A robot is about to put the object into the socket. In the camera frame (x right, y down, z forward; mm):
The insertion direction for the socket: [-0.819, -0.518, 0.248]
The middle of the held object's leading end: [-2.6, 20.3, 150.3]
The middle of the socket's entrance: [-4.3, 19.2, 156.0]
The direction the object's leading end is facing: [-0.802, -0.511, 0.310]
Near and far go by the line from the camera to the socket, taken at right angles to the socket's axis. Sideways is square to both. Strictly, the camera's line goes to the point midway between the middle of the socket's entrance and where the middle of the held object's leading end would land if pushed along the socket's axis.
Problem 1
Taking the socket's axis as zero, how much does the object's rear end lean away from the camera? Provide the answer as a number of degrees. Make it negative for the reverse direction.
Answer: -3.6
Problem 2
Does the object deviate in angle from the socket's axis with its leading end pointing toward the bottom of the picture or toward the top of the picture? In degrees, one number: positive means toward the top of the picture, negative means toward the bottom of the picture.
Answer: 0.6
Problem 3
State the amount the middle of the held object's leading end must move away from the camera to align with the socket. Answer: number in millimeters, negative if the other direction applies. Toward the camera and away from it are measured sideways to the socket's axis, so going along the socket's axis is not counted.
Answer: 5
